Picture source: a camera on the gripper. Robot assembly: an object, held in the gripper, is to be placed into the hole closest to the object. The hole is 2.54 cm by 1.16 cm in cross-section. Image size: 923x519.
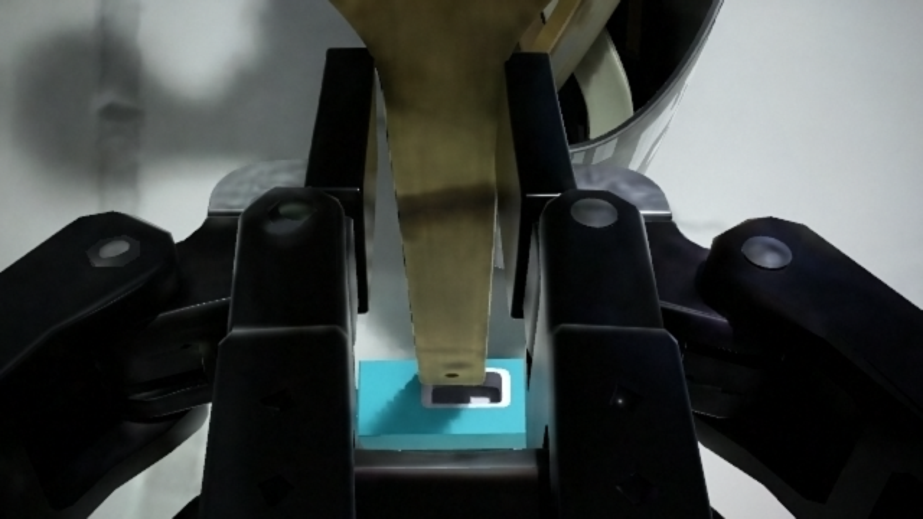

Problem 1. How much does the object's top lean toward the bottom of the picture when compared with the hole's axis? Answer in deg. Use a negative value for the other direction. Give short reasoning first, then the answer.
Bottom at (452, 374)
50 mm back along its center line: (451, 330)
If it were straight, that would be at (449, 332)
The difference has a component of 2.4 px toward the top of the picture
At about 3.24 px/mm, that's 2.4 / 3.24 = 0.7 mm
Its top leans asin(0.7 / 50) = 1° that way, so its bottom points toward the bottom of the picture
So: -1
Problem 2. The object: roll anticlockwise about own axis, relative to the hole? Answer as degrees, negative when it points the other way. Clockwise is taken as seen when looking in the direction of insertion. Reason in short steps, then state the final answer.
Across its bottom, its midline runs from (424, 374) to (480, 375)
Matched to the hole, that would run from (424, 375) to (480, 374)
So it's rolled about 1° clockwise
So: -1
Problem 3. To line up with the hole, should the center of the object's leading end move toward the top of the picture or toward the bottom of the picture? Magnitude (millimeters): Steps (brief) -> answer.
Bottom at (452, 374), hole at (465, 387)
Gap along the axis ≈ 2.5 mm
Pushed straight in, it lands at (452, 376)
Its miss has a component of 10.8 px toward the top of the picture
Scale that way ≈ 2.81 px/mm
Offset = 10.8 / 2.81 = 3.8 mm
So: Down, 3.8 mm
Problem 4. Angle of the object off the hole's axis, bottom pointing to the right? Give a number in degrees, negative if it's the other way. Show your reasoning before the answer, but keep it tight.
Bottom at (452, 374)
50 mm back along its center line: (451, 330)
If it were straight, that would be at (449, 332)
The difference has a component of 2.0 px to the right
At about 3.37 px/mm, that's 2.0 / 3.37 = 0.6 mm
Its top leans asin(0.6 / 50) = 1° that way, so its bottom points to the left
So: -1
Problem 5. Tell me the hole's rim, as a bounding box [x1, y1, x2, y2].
[429, 371, 502, 404]
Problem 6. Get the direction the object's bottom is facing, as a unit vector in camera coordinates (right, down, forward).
[0.00, 0.38, 0.93]
